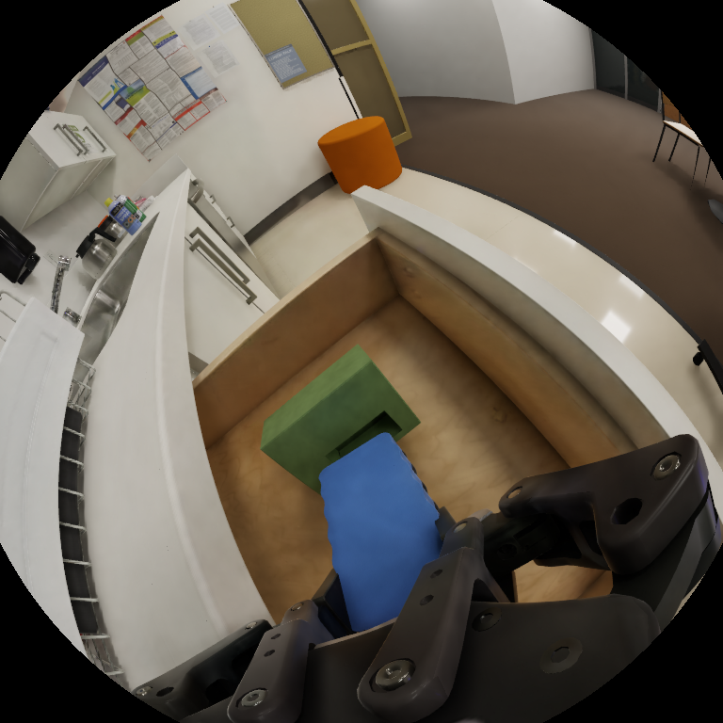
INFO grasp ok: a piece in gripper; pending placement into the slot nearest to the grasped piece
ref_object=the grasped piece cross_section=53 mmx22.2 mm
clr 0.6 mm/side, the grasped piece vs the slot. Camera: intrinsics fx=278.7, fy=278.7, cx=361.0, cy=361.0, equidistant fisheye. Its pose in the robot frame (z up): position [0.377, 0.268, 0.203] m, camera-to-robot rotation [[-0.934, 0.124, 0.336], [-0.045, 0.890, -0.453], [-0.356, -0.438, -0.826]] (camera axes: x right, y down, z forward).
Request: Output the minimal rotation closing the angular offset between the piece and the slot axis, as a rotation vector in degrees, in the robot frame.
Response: [-1, -1, 0]

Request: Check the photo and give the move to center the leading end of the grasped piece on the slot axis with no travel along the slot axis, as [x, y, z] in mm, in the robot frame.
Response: [-5.7, 0.2, -5.4]

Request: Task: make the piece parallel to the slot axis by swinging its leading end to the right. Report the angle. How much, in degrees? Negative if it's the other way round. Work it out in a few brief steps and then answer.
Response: Leading end at (361, 461)
50 mm back along its center line: (382, 519)
If it were straight, that would be at (384, 520)
The difference has a component of 1.7 px to the left
At about 2.01 px/mm, that's 1.7 / 2.01 = 0.8 mm
Its rear end leans asin(0.8 / 50) = 1° that way, so its leading end points to the right
Final answer: -1

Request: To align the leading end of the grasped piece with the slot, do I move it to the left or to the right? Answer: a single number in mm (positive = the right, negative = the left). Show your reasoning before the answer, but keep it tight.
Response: Leading end at (361, 461), slot at (364, 443)
Gap along the axis ≈ 22.3 mm
Pushed straight in, it lands at (353, 441)
Its miss has a component of 9.0 px to the left
Scale that way ≈ 1.42 px/mm
Offset = 9.0 / 1.42 = 6.3 mm
Final answer: +6.3

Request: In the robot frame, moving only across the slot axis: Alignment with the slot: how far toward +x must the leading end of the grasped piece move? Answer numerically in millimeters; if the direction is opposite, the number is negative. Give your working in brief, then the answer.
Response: Move to the right ≈ 6.3 mm, along [-0.87, -0.41, -0.27]
Move further from the camera ≈ 4.6 mm, along [-0.03, 0.60, -0.80]
x: 6.3 × -0.87 + 4.6 × -0.03 = -5.6 mm
Final answer: -5.6

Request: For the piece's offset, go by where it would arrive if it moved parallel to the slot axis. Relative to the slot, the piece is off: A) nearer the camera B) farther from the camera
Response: A

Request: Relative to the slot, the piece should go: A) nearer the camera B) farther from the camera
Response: B

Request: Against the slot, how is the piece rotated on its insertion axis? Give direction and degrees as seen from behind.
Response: Clockwise 6°

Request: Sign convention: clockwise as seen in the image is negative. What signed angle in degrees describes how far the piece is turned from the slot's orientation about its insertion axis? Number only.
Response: -6

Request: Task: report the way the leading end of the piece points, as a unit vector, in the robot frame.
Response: [0.47, -0.67, -0.57]

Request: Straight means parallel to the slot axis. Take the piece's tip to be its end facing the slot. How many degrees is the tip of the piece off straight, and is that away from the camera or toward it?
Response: 2°, away from the camera

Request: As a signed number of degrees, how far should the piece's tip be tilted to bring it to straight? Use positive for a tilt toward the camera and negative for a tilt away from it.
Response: +2°

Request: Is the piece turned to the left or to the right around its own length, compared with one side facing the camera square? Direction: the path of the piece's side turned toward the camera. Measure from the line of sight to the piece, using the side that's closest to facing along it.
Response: Left

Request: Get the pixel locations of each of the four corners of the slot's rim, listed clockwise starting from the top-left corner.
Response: (324, 456), (385, 409), (402, 429), (344, 473)
